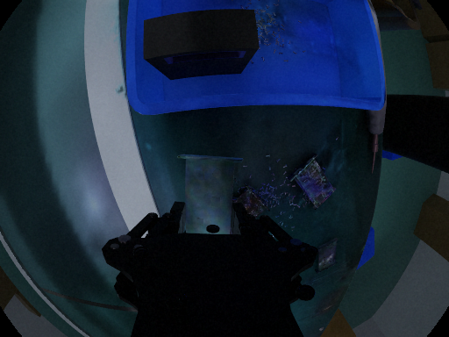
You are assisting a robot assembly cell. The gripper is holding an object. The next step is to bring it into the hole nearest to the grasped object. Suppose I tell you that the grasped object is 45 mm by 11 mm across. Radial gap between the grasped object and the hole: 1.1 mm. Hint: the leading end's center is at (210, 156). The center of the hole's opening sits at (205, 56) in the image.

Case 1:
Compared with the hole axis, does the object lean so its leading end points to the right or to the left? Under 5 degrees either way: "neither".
Right
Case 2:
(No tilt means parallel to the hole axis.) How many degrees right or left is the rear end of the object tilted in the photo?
8° left.
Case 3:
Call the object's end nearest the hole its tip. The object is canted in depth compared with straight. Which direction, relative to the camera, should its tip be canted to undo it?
Toward the camera
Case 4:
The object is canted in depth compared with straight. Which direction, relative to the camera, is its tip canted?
Away from the camera
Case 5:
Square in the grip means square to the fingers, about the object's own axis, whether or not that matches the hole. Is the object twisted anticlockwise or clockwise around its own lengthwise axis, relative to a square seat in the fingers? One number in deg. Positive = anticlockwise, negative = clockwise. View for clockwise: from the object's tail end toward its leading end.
14
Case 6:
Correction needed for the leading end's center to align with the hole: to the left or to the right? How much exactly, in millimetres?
Right, 1.8 mm
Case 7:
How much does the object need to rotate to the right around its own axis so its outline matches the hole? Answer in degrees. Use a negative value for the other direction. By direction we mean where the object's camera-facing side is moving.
12
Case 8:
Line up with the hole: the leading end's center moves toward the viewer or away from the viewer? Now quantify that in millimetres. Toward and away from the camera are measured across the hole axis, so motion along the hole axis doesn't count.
Toward, 0.7 mm
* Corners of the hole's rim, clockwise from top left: (168, 57), (241, 51), (238, 57), (172, 63)
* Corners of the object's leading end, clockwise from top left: (177, 155), (183, 154), (243, 158), (242, 159)
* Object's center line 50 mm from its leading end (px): (208, 222)
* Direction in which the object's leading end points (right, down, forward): [0.05, -0.99, -0.16]
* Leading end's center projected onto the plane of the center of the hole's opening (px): (202, 56)
